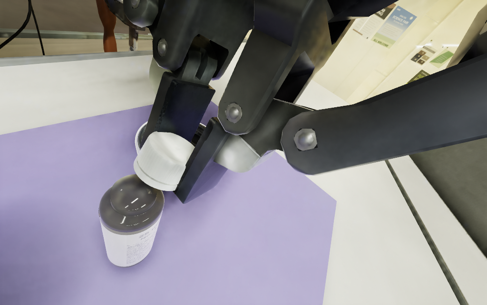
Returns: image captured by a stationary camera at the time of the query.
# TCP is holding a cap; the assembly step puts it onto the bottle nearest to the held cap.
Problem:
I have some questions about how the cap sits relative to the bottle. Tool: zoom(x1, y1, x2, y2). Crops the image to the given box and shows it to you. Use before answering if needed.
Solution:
zoom(80, 110, 230, 260)
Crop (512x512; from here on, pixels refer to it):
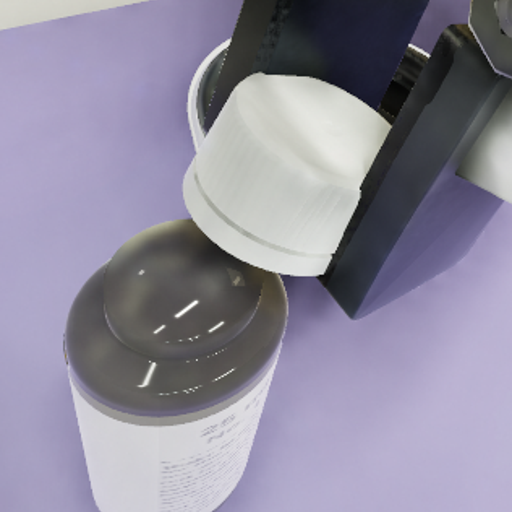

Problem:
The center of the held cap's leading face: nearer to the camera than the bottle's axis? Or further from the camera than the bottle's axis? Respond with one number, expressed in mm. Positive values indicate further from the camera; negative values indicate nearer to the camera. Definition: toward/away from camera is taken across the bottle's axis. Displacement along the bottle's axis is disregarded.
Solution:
5.2

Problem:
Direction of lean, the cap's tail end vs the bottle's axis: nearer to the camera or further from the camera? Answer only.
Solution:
Further

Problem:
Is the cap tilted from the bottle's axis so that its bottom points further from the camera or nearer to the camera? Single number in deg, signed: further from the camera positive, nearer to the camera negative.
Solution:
-12

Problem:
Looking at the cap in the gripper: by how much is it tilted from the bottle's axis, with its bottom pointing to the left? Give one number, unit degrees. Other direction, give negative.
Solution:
16

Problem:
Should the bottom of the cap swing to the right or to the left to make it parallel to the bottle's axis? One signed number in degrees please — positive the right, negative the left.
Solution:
16

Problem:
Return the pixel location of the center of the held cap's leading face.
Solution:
(279, 209)

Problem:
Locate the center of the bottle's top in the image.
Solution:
(188, 274)

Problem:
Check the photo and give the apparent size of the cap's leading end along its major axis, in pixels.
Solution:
189

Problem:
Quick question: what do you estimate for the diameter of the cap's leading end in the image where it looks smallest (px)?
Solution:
115

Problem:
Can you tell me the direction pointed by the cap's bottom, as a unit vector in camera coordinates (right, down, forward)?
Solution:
[-0.60, 0.74, 0.32]

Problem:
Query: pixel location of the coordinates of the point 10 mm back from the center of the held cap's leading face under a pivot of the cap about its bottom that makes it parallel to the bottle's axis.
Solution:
(291, 155)

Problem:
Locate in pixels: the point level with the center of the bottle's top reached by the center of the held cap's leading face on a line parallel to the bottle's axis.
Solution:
(272, 241)
